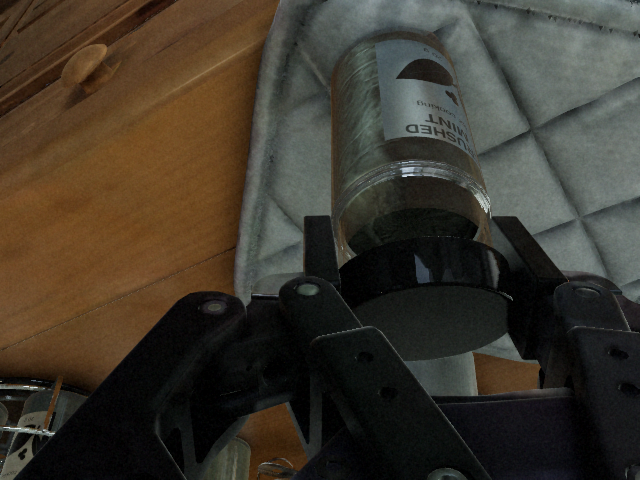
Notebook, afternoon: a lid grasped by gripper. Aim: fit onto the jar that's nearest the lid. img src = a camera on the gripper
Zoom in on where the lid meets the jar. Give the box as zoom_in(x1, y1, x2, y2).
zoom_in(310, 160, 570, 420)
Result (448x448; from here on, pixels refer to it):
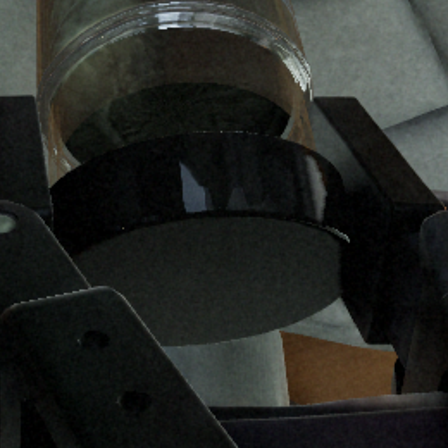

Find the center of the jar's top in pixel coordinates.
(181,173)

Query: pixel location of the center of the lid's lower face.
(187,212)

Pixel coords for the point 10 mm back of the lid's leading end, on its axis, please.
(196,274)

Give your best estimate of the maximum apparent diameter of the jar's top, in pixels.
270

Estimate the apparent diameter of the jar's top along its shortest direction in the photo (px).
176

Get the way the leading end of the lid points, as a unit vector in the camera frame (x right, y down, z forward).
[-0.04, -0.84, 0.54]

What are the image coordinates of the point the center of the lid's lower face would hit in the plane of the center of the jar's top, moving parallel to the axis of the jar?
(182,176)

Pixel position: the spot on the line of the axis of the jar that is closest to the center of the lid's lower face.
(186,209)

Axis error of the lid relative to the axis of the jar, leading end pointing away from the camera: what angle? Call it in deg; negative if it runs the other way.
-11

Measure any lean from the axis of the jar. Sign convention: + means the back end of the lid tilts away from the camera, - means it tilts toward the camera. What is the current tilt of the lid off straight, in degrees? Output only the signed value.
+11
